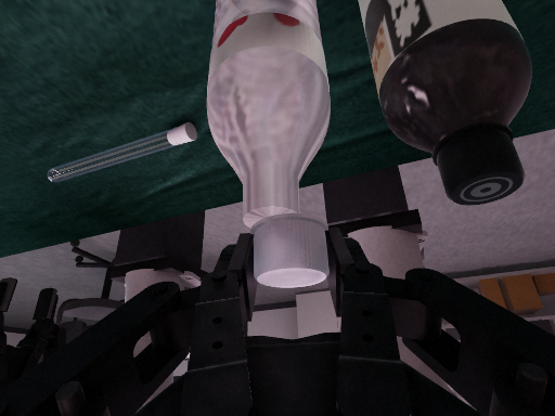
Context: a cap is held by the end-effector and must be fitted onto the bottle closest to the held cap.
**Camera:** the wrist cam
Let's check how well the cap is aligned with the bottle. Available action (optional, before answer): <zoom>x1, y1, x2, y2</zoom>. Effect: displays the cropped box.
<zoom>200, 190, 360, 350</zoom>
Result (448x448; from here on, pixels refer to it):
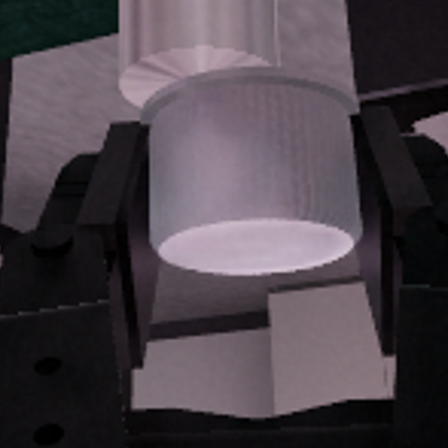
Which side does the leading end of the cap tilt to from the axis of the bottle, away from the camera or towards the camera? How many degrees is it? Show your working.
If it were straight, the cap would be seen about 66° from end-on
It's seen about 66° from end-on
Its back end leans 66 - 66 = 0°
Final answer: 0°
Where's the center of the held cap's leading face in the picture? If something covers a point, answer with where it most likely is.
(249, 114)
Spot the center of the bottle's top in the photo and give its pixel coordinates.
(199, 86)
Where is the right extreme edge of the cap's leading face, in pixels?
(358, 110)
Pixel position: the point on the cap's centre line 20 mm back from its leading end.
(255, 236)
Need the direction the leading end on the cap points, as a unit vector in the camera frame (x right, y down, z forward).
[-0.03, -0.88, 0.46]
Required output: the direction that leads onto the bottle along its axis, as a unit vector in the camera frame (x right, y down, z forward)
[-0.03, -0.88, 0.47]
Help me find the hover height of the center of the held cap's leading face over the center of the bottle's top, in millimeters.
5.5 mm
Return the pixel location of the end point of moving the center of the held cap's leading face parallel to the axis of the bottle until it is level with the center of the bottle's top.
(247, 83)
